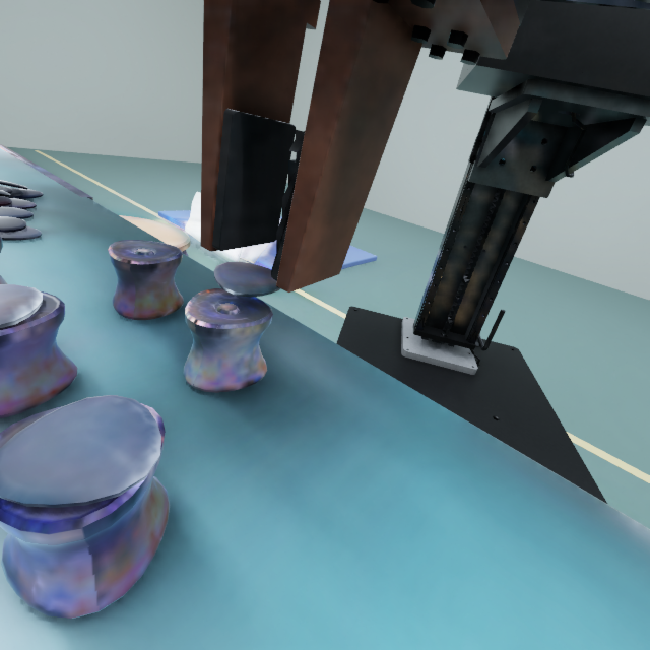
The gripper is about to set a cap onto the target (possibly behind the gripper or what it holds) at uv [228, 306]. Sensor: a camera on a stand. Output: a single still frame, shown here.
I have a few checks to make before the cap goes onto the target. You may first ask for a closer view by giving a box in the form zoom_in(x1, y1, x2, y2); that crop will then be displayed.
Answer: zoom_in(150, 190, 330, 370)
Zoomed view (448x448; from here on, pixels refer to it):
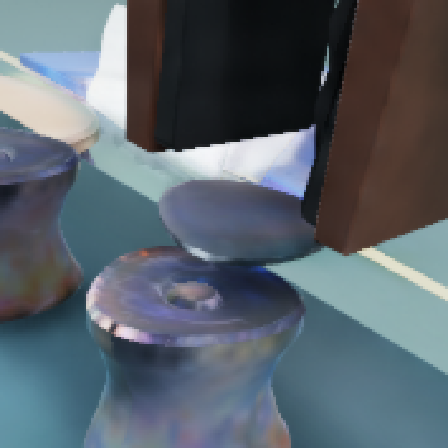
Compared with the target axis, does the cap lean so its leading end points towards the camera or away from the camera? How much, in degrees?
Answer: 3 degrees away
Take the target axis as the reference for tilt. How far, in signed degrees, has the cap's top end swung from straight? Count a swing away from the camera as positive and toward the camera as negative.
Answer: -3°
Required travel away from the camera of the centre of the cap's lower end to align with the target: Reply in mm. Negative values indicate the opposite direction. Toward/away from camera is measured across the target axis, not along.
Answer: -6.2
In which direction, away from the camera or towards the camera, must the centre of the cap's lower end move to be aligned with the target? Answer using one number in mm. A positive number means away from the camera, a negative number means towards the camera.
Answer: -6.2
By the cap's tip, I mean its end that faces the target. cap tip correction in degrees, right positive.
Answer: 2
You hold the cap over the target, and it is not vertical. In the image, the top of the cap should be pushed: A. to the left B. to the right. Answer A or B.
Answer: A
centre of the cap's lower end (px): [244, 225]
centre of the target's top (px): [194, 289]
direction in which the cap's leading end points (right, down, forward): [-0.22, 0.84, 0.50]
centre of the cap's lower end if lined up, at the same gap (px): [197, 242]
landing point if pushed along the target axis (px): [240, 269]
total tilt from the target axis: 3 degrees
